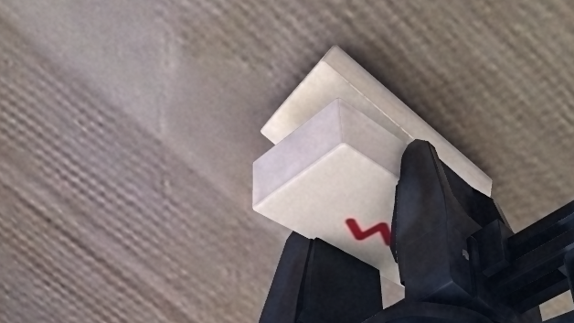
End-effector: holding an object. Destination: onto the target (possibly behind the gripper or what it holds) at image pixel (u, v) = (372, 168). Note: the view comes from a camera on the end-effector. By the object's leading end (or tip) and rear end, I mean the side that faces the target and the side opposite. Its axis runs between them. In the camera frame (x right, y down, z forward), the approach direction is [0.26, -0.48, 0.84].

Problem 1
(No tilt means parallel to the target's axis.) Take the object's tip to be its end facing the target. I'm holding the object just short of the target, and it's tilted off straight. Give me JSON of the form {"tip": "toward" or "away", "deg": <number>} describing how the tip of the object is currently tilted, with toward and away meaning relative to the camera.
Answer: {"tip": "toward", "deg": 15}
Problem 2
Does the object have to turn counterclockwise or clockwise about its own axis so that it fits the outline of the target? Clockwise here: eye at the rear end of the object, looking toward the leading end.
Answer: Counterclockwise
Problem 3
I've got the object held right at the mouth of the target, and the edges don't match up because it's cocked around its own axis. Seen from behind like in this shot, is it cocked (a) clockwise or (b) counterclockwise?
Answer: a
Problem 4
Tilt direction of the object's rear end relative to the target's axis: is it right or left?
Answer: Right
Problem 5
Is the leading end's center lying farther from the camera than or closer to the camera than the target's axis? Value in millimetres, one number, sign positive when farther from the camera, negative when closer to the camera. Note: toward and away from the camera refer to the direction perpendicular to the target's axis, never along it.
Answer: -5
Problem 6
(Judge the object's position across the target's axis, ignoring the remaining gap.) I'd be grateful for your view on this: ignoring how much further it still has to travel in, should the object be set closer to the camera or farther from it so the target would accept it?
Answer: farther
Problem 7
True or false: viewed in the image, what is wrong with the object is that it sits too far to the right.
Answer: True
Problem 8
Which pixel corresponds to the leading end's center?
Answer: (379, 184)
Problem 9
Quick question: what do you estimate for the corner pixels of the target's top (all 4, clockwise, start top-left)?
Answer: (321, 57), (492, 205), (417, 266), (257, 132)
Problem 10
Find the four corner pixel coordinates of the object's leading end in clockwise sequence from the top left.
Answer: (251, 162), (337, 94), (494, 204), (411, 252)
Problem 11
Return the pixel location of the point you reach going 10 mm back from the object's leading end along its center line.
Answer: (383, 215)
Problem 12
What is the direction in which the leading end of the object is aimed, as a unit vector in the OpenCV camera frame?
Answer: [-0.06, -0.77, 0.64]
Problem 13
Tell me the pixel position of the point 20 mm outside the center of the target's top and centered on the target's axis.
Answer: (356, 203)
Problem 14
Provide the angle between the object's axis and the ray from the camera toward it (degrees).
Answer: 50 degrees
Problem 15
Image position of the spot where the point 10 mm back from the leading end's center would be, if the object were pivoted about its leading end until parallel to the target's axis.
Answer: (371, 203)
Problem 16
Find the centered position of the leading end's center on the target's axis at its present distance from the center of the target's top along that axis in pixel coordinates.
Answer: (360, 195)
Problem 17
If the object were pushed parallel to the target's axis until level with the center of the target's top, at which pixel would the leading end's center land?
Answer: (390, 157)
